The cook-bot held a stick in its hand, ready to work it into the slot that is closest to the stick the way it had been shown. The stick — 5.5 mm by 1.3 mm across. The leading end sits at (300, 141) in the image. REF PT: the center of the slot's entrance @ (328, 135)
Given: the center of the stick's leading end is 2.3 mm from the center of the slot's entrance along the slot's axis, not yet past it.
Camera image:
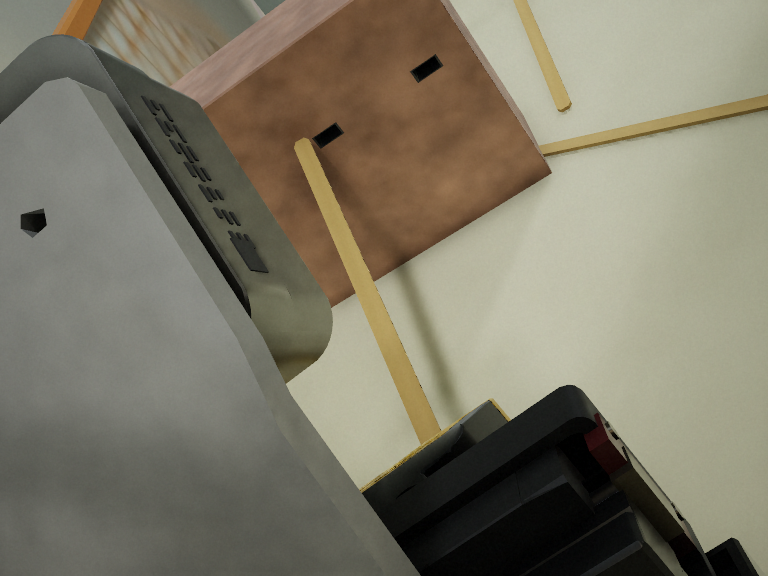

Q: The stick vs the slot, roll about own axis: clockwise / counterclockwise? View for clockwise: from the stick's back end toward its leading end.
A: Clockwise

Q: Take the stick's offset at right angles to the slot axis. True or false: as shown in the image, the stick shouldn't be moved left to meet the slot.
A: True

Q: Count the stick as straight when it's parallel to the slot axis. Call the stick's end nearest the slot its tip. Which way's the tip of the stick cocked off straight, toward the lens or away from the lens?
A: Toward

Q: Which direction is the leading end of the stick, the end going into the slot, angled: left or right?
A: left

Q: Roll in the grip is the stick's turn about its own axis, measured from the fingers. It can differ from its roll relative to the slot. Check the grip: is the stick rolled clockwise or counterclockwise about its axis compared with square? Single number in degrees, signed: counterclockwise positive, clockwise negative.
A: -11

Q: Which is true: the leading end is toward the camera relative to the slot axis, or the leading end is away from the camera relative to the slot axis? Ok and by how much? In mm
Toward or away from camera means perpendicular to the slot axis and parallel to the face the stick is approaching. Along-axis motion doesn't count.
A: Away, 0.6 mm

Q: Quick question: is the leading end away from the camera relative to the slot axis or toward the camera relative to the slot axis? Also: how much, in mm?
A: Away, 0.6 mm
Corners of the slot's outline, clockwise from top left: (314, 138), (334, 124), (342, 133), (321, 147)
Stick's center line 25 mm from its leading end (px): (321, 188)
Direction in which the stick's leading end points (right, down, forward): [-0.31, -0.68, 0.66]
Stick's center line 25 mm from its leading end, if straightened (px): (301, 178)
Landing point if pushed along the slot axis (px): (300, 138)
